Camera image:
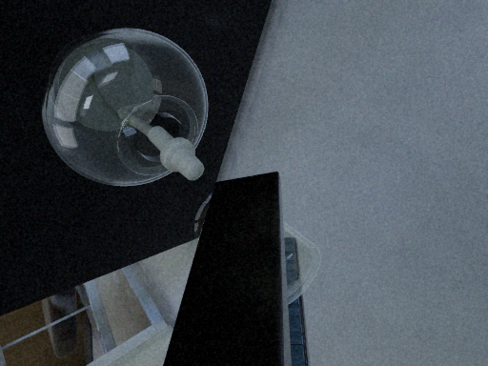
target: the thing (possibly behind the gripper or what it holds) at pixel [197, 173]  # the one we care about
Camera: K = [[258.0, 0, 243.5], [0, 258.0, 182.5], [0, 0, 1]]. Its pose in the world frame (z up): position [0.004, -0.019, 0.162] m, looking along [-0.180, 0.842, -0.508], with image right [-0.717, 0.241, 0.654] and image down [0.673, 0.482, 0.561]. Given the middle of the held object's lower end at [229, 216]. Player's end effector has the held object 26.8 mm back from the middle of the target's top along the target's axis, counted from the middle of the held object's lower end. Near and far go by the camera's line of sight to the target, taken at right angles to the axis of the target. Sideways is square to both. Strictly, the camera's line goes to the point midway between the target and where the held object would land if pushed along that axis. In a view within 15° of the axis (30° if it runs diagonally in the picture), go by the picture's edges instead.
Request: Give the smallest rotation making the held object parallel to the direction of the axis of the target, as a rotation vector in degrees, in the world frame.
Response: [-16, 1, 0]
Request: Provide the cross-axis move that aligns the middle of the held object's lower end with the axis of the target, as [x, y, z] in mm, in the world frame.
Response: [-3.3, -3.3, 0.0]
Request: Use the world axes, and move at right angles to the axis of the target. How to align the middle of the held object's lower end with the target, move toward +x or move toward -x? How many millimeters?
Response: -x, 3.3 mm
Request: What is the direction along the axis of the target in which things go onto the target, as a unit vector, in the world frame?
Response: [0.00, 0.00, -1.00]
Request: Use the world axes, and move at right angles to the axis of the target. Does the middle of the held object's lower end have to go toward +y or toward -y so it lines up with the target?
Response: -y
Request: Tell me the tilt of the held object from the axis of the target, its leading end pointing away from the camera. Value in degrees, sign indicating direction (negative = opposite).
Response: 15
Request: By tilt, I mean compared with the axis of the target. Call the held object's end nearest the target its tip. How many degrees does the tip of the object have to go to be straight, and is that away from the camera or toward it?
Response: 15°, toward the camera
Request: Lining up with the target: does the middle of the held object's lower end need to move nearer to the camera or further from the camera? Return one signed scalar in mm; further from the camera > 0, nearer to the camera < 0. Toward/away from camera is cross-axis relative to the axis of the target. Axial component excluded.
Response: -3.0
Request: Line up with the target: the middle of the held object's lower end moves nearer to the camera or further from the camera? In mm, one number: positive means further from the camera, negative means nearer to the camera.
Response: -3.0
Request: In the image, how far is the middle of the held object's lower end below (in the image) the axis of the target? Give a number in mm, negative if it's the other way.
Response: 3.5
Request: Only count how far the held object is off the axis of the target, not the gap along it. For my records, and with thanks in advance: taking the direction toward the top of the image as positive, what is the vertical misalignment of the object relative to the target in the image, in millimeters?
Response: -3.5 mm
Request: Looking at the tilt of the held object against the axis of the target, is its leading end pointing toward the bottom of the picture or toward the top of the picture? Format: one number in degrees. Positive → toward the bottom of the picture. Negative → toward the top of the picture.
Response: 2
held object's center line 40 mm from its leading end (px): [296, 278]
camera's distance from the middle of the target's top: 12.5 cm
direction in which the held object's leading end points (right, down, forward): [-0.57, -0.40, 0.71]
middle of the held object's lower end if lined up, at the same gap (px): [233, 208]
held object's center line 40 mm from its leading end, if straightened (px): [301, 287]
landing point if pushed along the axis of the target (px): [195, 181]
